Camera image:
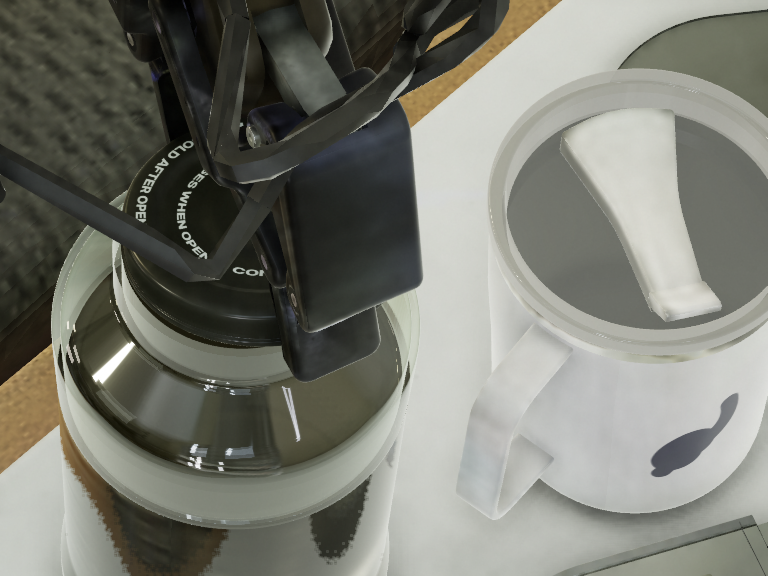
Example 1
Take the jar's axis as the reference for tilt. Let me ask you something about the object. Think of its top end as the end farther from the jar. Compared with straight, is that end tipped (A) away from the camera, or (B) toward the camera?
A

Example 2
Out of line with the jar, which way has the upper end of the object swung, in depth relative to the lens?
Away from the lens

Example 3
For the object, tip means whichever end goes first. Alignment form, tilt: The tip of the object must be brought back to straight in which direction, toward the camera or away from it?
The tip must be brought back 12° away from the camera.

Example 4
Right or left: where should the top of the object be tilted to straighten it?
right

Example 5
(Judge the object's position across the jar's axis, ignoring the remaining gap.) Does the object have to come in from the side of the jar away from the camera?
No

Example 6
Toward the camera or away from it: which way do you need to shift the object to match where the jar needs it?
Away

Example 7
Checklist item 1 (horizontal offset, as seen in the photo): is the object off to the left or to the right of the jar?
Right
